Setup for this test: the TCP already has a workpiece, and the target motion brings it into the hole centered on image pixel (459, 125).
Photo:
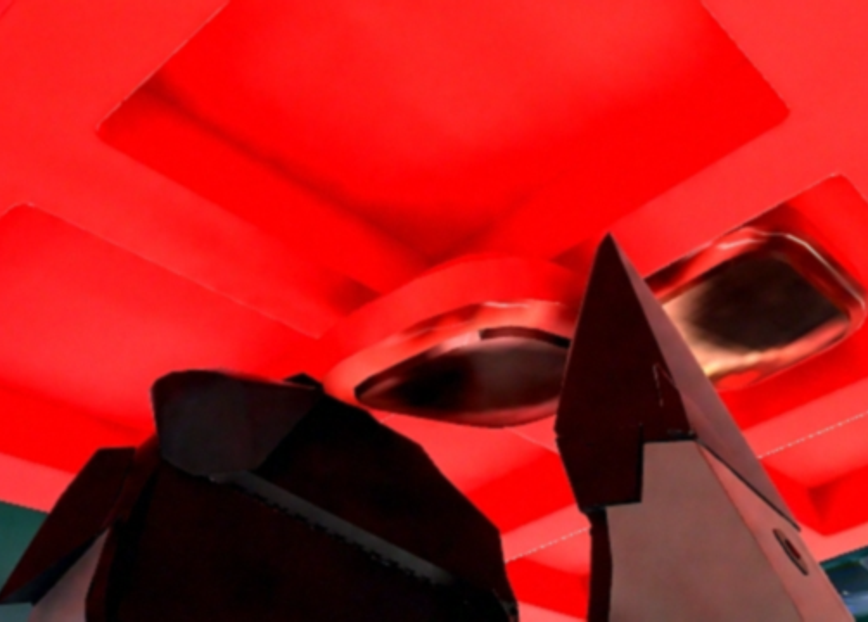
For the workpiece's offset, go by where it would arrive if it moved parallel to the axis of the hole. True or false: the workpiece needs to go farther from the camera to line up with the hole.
False

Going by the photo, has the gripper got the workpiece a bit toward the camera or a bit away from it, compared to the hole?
A bit away from the camera, 26 mm.

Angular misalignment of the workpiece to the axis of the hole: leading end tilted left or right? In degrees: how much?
0°
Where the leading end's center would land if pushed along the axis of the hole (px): (484, 278)

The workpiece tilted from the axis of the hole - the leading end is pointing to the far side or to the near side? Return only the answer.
Near side
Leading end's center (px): (490, 316)
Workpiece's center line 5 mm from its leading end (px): (497, 354)
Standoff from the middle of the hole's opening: 6 mm
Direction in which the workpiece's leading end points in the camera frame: [-0.14, -0.91, 0.39]
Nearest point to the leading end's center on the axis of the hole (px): (466, 166)
